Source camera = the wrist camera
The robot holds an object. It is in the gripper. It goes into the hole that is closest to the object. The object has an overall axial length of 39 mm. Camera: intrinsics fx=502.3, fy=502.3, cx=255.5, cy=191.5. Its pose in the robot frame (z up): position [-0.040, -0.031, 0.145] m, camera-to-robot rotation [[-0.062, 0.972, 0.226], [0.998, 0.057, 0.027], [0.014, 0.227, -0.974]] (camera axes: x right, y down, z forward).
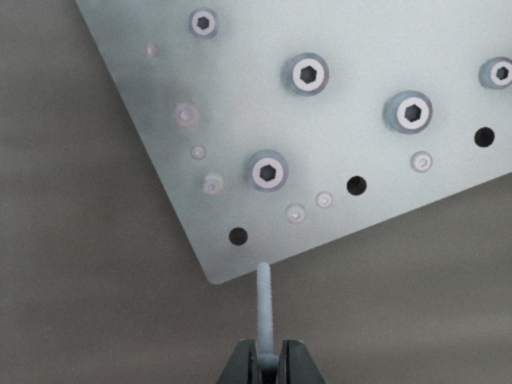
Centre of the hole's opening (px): (238, 236)
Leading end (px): (263, 266)
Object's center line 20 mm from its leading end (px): (264, 318)
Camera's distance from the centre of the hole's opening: 15.7 cm
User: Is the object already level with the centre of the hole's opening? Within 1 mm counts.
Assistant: No
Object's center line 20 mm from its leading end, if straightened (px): (266, 300)
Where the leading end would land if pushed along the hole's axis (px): (260, 233)
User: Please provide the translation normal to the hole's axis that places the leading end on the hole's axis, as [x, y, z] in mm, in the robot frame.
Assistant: [1.3, -7.0, 0.0]
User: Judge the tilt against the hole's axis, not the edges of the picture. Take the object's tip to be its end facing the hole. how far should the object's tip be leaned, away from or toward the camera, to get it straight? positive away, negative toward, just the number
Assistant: +13°
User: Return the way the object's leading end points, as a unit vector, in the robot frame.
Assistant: [-0.23, 0.00, -0.97]
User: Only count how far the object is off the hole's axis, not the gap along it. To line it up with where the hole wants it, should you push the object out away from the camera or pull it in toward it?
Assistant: Push out
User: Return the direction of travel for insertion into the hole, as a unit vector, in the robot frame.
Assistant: [0.00, 0.00, -1.00]
